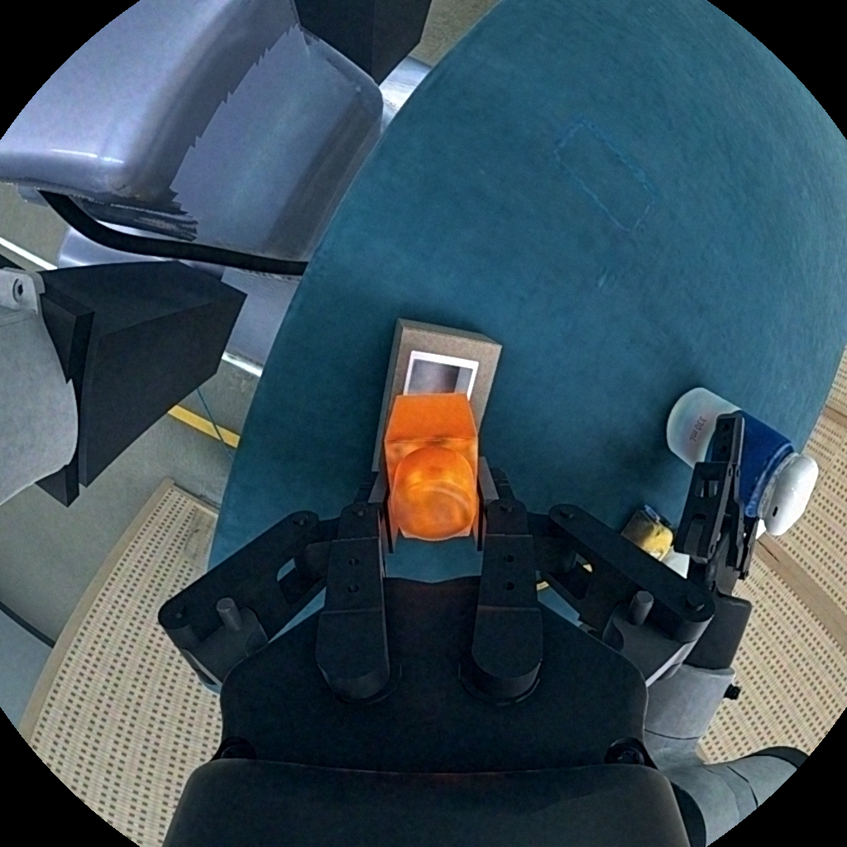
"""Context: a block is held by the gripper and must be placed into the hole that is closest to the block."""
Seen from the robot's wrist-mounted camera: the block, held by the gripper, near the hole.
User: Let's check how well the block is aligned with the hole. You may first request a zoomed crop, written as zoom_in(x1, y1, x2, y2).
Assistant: zoom_in(230, 280, 580, 630)
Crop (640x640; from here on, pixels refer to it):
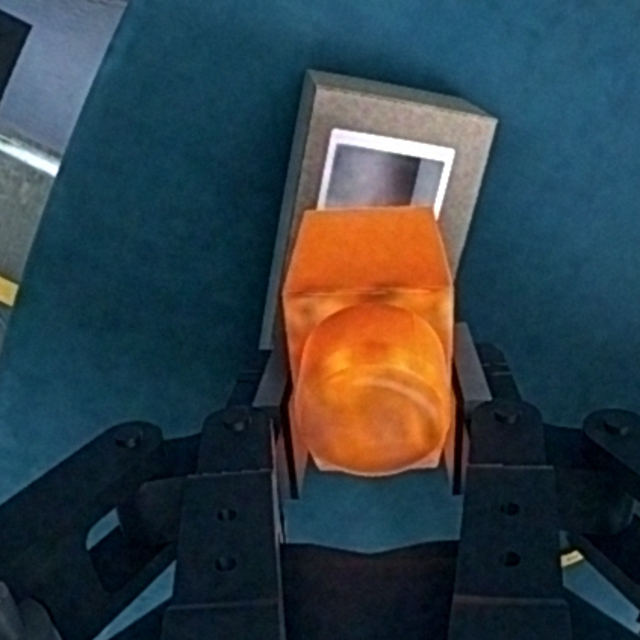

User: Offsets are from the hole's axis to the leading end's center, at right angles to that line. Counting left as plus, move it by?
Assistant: -4.6 mm

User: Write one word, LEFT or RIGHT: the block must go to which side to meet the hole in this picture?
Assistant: RIGHT

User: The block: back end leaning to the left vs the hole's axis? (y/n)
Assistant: yes

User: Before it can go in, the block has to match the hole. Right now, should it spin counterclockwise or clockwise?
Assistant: clockwise

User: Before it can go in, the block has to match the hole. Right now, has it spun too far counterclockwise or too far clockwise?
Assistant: counterclockwise

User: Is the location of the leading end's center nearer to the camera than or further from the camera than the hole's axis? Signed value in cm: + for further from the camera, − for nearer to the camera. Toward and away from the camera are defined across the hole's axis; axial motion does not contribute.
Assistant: 0.46

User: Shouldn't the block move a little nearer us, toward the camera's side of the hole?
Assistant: Yes
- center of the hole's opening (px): (368, 258)
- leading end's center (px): (373, 323)
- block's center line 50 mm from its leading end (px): (373, 460)
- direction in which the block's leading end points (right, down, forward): [0.03, -0.42, 0.91]
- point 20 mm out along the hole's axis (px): (381, 289)

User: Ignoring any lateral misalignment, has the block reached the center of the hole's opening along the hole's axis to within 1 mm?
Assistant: no
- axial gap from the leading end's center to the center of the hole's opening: 2.66 cm
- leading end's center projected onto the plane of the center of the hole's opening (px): (358, 277)
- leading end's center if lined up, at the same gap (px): (386, 301)
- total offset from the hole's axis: 0.65 cm
